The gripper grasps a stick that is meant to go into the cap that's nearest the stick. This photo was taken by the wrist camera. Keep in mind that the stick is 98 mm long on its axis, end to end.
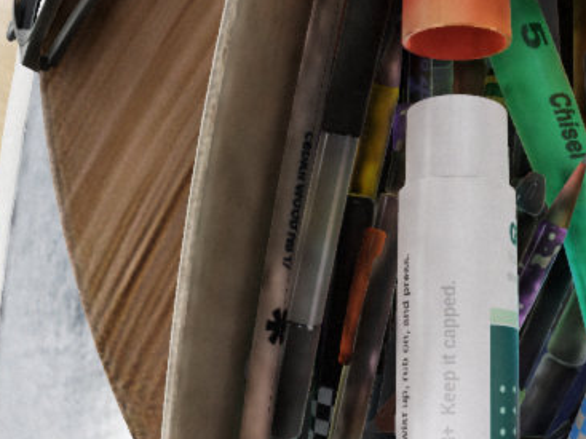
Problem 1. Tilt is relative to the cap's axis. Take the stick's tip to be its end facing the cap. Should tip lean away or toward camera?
toward
